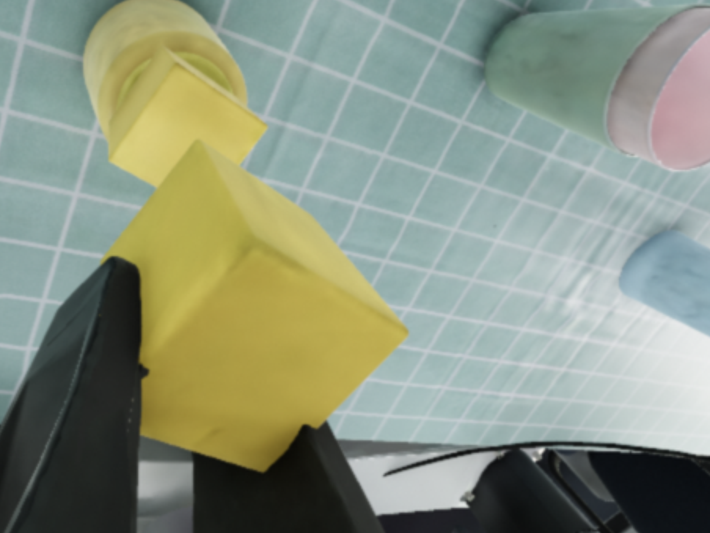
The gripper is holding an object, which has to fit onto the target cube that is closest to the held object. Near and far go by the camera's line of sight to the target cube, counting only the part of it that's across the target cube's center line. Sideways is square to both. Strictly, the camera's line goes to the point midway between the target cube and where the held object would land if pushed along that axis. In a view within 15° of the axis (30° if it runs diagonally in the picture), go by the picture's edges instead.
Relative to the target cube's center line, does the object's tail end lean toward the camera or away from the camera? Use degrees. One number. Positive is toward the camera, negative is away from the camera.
0
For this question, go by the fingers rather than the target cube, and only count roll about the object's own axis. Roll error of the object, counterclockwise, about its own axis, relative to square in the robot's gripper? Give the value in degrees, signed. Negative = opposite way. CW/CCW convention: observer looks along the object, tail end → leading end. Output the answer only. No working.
-1
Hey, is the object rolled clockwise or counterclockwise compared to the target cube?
Clockwise
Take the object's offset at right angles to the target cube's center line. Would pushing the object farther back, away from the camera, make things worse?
Yes
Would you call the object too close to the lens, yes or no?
No
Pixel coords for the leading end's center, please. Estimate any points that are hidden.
[209, 236]
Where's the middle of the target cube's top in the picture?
[191, 143]
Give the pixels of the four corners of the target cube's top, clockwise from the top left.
[176, 60], [270, 126], [203, 214], [106, 161]
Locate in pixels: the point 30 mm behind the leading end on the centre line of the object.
[252, 349]
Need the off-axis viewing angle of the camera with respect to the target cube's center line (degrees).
24°
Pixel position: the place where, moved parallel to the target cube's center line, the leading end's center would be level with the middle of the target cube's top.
[183, 171]
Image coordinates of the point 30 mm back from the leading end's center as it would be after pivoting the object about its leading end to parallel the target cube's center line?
[253, 347]
